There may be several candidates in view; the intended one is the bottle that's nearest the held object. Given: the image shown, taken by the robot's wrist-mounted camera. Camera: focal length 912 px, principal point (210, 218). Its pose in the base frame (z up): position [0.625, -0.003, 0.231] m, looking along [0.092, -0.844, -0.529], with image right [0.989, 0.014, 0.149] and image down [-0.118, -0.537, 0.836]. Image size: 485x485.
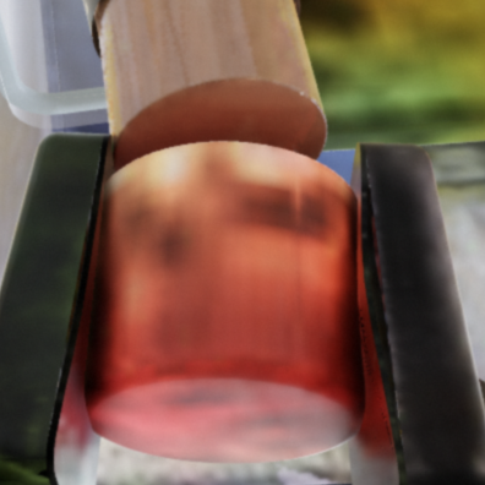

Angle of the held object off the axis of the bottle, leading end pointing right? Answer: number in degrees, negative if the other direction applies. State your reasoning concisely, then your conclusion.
Leading end at (227, 217)
20 mm back along its center line: (222, 416)
If it were straight, that would be at (264, 411)
The difference has a component of 41.7 px left
At about 11.6 px/mm, that's 41.7 / 11.6 = 3.6 mm
Its back end leans asin(3.6 / 20) = 10° that way, so its leading end points right
Answer: 10

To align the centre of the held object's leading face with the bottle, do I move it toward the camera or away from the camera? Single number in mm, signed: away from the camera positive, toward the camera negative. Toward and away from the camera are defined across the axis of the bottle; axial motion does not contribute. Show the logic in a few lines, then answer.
Leading end at (227, 217), bottle at (221, 151)
Gap along the axis ≈ 5.6 mm
Pushed straight on, it lands at (218, 171)
Its miss has a component of 18.4 px away from the camera
Scale that way ≈ 5.83 px/mm
Offset = 18.4 / 5.83 = 3.2 mm
Answer: -3.2

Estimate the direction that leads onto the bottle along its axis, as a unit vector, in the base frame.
[0.00, 0.00, -1.00]

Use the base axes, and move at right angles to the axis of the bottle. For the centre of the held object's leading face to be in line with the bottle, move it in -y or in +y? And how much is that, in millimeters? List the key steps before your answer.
Move right ≈ 0.7 mm, along [0.99, 0.13, 0.00]
Move away from the camera ≈ -3.2 mm, along [0.13, -0.99, 0.00]
y: 0.7 × 0.13 + -3.2 × -0.99 = 3.3 mm
Answer: +y, 3.3 mm

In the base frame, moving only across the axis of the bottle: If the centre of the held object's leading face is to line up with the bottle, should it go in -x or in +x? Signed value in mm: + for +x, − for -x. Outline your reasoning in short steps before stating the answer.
Move right ≈ 0.7 mm, along [0.99, 0.13, 0.00]
Move away from the camera ≈ -3.2 mm, along [0.13, -0.99, 0.00]
x: 0.7 × 0.99 + -3.2 × 0.13 = 0.3 mm
Answer: 0.3

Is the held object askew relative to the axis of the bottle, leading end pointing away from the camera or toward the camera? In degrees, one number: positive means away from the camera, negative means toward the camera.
0

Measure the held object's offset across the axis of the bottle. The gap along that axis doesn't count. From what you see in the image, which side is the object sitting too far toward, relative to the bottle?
The left

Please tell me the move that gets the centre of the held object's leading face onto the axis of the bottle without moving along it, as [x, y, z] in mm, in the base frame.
[0.2, 3.2, 0.0]
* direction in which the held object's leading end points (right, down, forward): [0.03, -0.86, 0.51]
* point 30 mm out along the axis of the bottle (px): (279, 448)
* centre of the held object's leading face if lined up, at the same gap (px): (230, 198)
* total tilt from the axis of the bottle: 10 degrees
